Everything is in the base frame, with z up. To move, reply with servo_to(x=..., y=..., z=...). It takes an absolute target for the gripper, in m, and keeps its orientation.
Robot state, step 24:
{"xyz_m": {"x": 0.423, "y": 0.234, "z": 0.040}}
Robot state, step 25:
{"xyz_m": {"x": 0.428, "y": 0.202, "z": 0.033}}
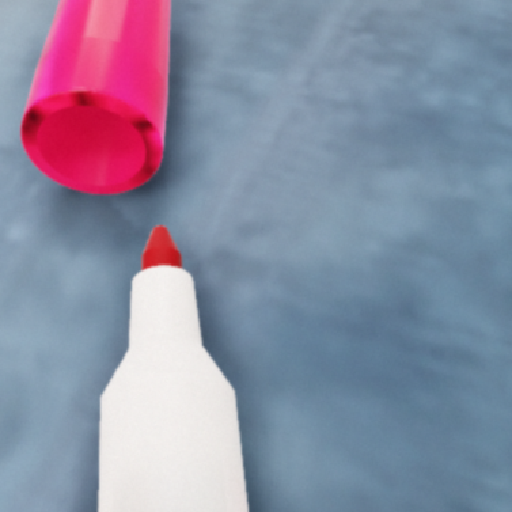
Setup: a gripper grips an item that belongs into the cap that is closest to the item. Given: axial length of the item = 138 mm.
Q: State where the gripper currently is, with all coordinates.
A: {"x": 0.428, "y": 0.202, "z": 0.033}
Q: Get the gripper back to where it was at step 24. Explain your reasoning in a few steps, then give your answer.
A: Now at {"x": 0.428, "y": 0.202, "z": 0.033}
Move by {"x": -0.005, "y": 0.032, "z": 0.007}
x: 0.428 - 0.005 = 0.423
y: 0.202 + 0.032 = 0.234
z: 0.033 + 0.007 = 0.040
Answer: servo_to(x=0.423, y=0.234, z=0.040)
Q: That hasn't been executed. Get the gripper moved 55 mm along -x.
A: servo_to(x=0.373, y=0.202, z=0.033)
